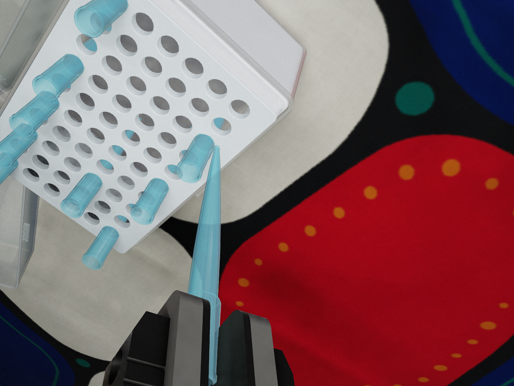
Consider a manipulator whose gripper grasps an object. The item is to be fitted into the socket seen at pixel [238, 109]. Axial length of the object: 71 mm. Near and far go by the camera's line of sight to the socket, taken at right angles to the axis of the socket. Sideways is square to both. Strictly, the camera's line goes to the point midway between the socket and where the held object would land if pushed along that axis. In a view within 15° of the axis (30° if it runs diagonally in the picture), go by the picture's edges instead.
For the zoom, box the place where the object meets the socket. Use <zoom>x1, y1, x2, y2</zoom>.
<zoom>140, 50, 350, 260</zoom>
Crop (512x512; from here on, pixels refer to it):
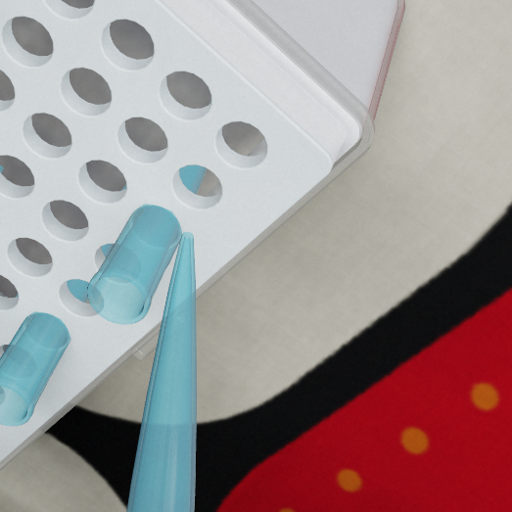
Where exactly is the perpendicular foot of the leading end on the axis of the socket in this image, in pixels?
[182, 267]
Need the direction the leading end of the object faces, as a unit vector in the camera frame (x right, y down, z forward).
[0.01, -0.74, 0.67]
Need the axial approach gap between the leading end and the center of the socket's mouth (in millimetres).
31.0
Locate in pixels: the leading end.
[187, 236]
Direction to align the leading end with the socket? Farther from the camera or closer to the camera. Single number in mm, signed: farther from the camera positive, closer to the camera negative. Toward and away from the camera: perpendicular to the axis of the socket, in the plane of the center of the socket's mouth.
4.7
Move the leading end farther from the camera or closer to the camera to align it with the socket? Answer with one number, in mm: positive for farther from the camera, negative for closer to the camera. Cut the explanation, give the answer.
4.7
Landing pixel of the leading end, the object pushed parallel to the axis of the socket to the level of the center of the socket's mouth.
[246, 116]
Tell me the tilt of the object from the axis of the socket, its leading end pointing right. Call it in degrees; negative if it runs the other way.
-14
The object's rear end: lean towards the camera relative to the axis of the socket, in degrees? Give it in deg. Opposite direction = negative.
-4
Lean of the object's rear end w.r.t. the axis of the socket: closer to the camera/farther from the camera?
farther
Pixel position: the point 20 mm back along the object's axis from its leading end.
[175, 357]
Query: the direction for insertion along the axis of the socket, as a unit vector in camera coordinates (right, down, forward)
[0.21, -0.61, 0.76]
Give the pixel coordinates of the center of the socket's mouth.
[240, 145]
